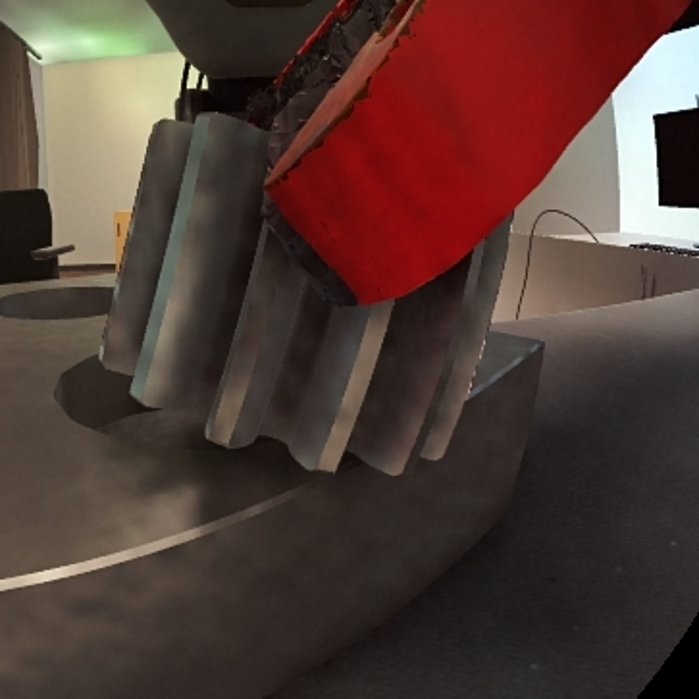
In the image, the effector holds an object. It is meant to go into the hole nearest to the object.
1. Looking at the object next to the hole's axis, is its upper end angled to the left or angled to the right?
Right

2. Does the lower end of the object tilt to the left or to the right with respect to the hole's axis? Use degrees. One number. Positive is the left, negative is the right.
15

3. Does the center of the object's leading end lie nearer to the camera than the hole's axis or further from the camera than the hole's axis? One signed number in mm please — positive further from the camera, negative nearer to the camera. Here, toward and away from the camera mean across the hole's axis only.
-19.2

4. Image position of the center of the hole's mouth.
[203, 378]

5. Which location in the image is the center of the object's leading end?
[275, 388]

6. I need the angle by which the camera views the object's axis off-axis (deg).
74°

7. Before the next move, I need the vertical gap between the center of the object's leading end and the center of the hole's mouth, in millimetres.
6.1 mm

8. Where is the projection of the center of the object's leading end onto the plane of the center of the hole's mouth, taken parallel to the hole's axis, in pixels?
[272, 434]

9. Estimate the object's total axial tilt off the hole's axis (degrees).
16°

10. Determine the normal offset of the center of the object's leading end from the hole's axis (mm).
21.5 mm
